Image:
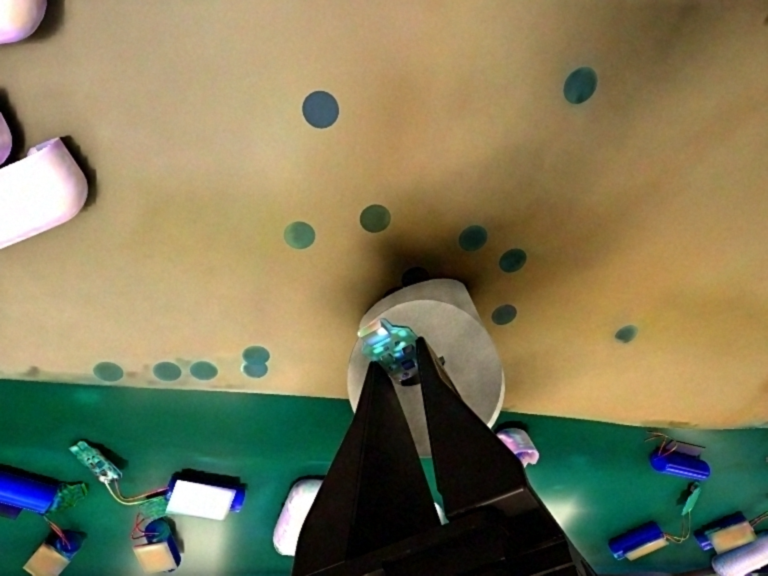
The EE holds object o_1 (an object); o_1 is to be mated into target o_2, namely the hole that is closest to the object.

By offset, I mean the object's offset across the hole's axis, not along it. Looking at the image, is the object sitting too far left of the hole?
No
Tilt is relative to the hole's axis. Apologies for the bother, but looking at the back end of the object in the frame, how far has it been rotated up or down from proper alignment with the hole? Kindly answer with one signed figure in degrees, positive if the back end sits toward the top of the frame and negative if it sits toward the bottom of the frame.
+17.8°
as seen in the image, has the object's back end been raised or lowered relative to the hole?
it's been raised.
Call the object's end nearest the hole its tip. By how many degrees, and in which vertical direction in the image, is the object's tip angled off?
17.8° down
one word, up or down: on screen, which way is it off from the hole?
down
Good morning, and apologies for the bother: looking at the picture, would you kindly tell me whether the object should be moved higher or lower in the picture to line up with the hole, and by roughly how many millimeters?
Higher, by 2 mm
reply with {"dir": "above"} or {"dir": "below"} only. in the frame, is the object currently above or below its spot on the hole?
{"dir": "below"}
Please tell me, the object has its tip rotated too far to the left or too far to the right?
Too far to the right.
